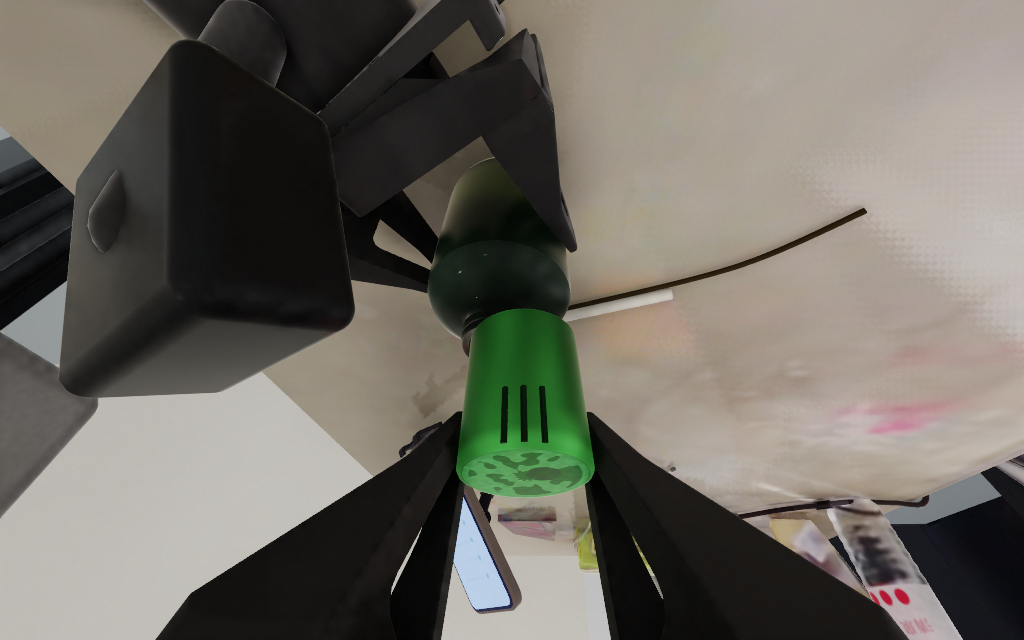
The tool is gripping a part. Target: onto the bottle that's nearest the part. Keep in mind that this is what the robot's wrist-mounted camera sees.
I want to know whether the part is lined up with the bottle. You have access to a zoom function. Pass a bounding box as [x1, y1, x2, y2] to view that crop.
[370, 230, 660, 520]
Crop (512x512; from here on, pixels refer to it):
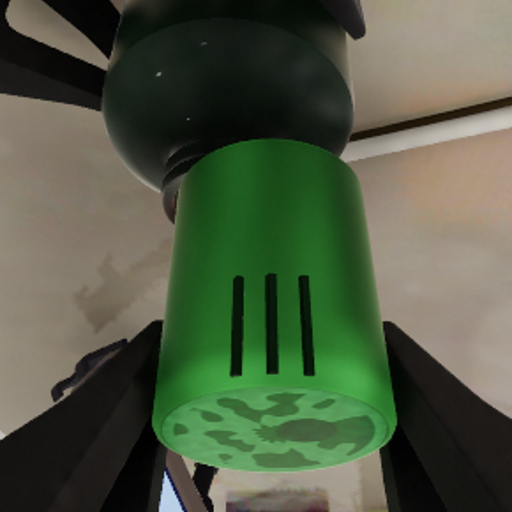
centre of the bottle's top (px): (221, 210)
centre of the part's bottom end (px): (270, 202)
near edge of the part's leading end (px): (275, 136)
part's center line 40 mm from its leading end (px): (273, 401)
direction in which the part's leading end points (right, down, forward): [0.01, -0.72, 0.69]
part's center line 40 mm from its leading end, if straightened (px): (268, 402)
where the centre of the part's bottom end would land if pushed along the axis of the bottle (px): (270, 189)

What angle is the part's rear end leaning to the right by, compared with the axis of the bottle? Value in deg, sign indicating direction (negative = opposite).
1.0

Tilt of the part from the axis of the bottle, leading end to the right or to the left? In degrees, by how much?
left, 1.0 deg

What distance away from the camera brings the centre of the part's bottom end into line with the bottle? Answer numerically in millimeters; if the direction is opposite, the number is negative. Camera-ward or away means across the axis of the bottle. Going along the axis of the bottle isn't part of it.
7.6
